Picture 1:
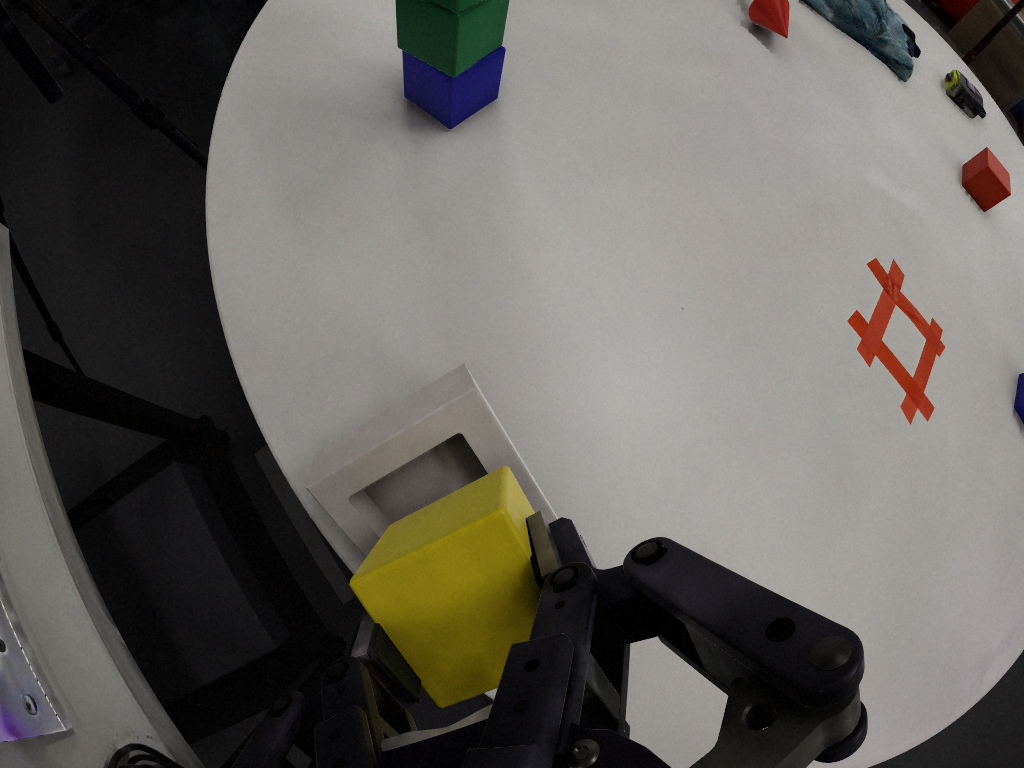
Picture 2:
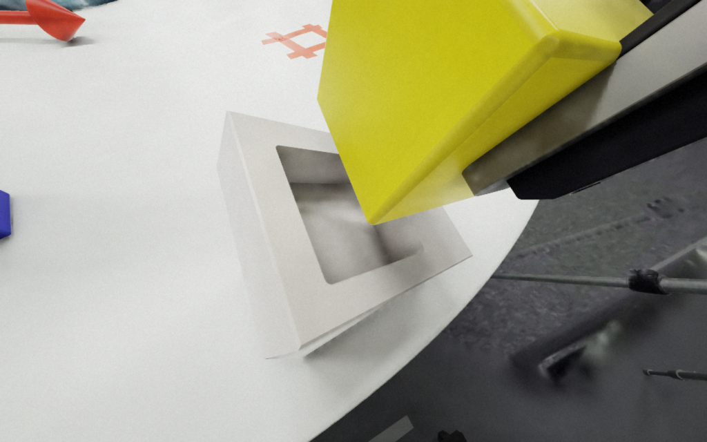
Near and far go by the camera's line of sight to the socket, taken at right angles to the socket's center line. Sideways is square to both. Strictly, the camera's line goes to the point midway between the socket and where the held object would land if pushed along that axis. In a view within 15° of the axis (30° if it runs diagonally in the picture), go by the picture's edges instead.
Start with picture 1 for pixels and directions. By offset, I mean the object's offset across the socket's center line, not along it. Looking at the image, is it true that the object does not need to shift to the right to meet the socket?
Yes

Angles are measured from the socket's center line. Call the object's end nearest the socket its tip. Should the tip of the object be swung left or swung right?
It should be swung left.

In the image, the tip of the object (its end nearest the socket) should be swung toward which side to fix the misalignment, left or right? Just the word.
left

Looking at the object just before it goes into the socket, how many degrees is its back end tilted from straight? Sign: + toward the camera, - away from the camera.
+17.9°

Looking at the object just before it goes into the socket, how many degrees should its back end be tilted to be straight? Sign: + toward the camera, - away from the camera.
-17.9°

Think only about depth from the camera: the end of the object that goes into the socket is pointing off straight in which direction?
Away from the camera

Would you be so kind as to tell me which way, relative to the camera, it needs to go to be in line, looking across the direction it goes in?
Toward the camera
